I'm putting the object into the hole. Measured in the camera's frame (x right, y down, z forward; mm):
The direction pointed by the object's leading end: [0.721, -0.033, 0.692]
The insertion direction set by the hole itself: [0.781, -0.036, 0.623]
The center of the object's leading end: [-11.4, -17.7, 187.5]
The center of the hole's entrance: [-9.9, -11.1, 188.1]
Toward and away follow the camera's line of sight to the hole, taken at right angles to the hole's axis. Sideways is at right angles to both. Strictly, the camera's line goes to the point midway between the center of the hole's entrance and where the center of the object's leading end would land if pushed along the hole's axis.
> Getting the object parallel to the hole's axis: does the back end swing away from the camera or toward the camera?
away

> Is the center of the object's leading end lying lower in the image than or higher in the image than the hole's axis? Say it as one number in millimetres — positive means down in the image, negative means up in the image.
-6.5

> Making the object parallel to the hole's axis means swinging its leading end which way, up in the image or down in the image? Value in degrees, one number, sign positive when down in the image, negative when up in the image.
-1

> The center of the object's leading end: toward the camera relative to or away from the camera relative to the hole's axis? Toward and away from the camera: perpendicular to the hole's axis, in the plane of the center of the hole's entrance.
away
